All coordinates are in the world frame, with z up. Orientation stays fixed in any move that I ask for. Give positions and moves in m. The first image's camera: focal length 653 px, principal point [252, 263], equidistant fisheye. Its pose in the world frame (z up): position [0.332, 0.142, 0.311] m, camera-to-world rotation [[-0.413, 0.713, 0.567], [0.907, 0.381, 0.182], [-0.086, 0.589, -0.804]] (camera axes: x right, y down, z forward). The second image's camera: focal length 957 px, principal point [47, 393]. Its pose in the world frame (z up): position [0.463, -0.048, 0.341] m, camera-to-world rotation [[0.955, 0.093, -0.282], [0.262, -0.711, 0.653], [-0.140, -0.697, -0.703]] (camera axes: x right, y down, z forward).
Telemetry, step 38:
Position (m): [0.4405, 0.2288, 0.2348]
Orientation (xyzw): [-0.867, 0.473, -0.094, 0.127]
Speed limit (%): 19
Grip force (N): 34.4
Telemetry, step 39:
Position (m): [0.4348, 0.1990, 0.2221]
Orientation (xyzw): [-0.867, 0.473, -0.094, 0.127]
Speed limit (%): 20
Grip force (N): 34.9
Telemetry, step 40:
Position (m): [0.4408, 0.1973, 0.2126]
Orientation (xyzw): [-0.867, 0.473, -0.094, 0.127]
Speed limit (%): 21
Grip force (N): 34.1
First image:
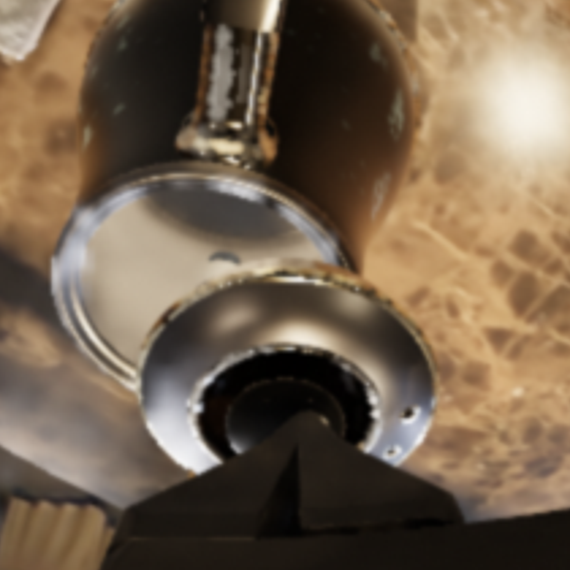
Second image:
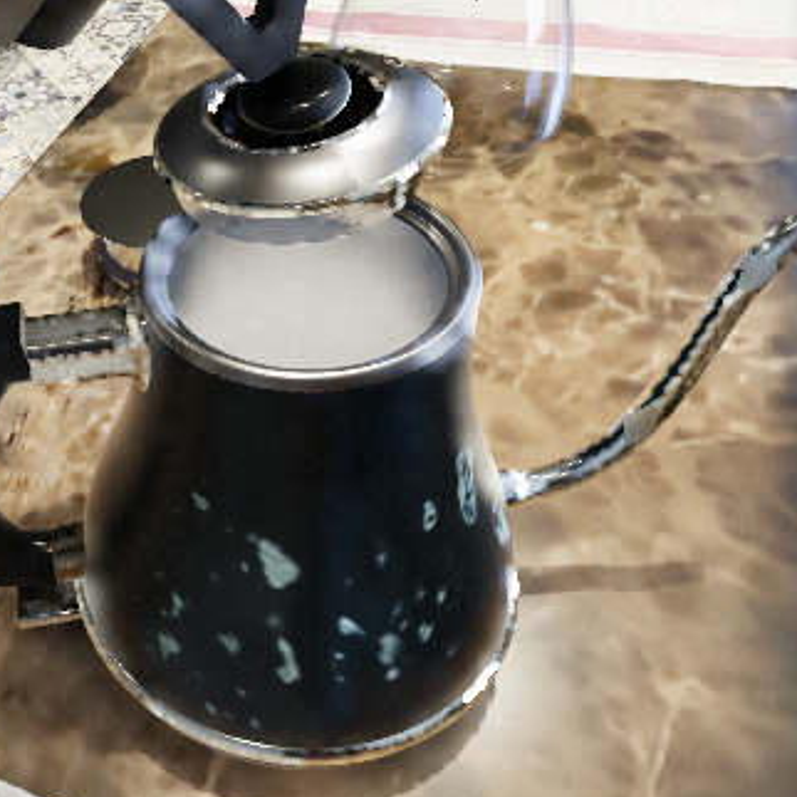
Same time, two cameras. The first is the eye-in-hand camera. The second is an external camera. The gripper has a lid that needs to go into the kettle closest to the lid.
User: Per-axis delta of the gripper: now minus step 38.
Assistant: [0.0003, -0.0315, -0.0222]

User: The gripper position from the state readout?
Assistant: [0.4408, 0.1973, 0.2126]

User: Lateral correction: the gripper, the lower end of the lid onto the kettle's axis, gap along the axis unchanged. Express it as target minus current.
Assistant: [0.0042, -0.0261, 0.0000]
